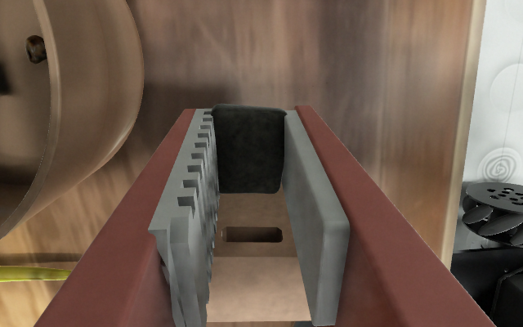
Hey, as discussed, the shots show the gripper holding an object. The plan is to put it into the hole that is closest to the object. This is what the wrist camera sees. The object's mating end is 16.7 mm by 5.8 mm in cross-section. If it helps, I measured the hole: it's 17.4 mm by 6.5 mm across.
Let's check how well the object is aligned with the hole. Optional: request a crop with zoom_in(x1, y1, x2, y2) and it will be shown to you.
zoom_in(140, 70, 390, 320)
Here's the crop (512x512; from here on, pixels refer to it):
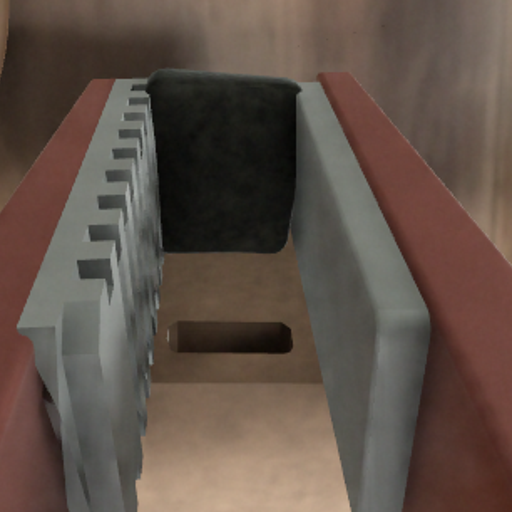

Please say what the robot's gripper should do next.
Shift the object 1.8 mm right and 4.2 mm to the far side. Then push it straight in.

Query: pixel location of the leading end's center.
[220, 249]

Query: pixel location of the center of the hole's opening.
[230, 336]

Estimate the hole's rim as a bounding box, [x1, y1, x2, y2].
[165, 321, 294, 353]

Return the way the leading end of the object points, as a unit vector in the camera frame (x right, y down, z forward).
[-0.07, 0.89, 0.46]

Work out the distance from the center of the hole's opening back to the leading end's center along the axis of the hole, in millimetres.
17.2 mm

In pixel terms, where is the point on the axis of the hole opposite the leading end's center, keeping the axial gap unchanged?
[235, 231]

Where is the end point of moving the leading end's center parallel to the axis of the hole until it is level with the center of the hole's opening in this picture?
[215, 358]
